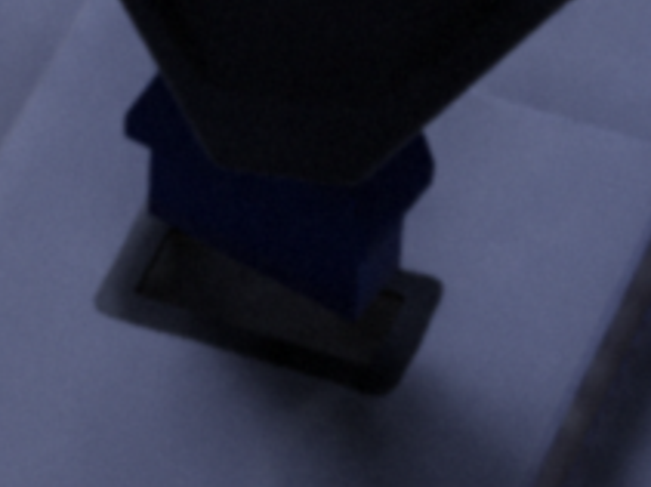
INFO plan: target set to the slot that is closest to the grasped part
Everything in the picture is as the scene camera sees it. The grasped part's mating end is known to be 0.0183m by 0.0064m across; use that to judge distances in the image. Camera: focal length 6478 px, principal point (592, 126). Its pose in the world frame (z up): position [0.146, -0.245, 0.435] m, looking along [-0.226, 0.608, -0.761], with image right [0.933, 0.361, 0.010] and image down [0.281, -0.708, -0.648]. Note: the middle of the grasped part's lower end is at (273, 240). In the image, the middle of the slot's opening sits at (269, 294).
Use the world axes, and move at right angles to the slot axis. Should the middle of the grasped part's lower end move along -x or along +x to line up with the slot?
-x
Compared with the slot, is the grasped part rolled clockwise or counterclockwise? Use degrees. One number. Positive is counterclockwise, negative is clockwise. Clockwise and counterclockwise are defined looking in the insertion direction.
-10
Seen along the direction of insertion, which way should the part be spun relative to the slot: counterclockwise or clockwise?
It should be spun counterclockwise.
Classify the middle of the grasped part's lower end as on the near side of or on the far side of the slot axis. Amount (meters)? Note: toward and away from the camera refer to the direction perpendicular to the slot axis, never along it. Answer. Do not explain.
0.001 m to the near side
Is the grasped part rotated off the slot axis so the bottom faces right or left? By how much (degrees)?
4 degrees left
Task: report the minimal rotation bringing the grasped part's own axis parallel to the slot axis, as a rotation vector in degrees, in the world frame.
[1, -4, 0]
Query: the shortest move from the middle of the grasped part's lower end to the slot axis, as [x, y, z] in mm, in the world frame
[-0.6, 0.3, 0.0]
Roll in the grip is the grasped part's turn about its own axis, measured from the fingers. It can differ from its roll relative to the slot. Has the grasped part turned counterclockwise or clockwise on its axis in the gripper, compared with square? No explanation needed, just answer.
clockwise
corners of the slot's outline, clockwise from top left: (171, 222), (408, 295), (370, 368), (131, 293)
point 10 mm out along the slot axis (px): (266, 210)
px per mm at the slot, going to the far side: 10.3
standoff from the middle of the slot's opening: 0.007 m
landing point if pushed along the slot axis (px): (276, 299)
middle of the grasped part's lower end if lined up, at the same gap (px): (267, 234)
